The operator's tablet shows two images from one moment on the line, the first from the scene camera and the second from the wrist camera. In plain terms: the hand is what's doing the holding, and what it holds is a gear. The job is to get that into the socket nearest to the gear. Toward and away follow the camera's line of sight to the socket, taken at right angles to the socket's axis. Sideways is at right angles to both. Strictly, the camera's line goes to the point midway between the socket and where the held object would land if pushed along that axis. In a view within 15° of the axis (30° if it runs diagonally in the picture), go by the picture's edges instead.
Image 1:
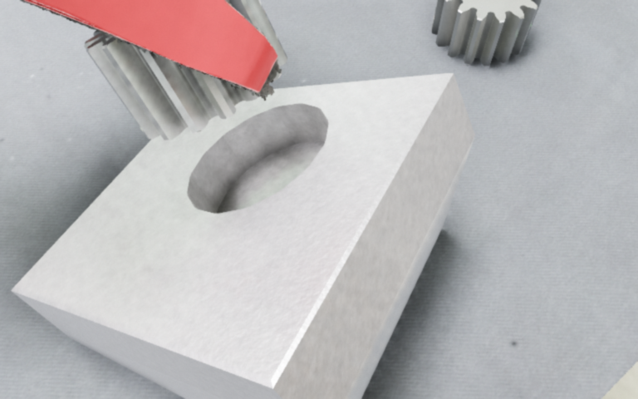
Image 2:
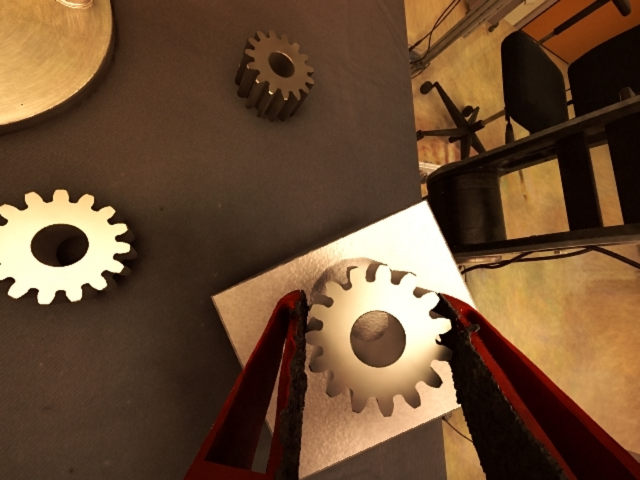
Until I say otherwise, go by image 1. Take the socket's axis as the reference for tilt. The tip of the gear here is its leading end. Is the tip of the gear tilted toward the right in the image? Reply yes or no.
no
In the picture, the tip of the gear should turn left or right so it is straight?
right
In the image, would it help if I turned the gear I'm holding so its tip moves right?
Yes
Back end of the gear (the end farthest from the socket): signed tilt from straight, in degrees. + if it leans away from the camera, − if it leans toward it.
3°
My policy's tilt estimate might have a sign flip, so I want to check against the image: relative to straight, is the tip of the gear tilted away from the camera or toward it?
The tip is tilted toward the camera.
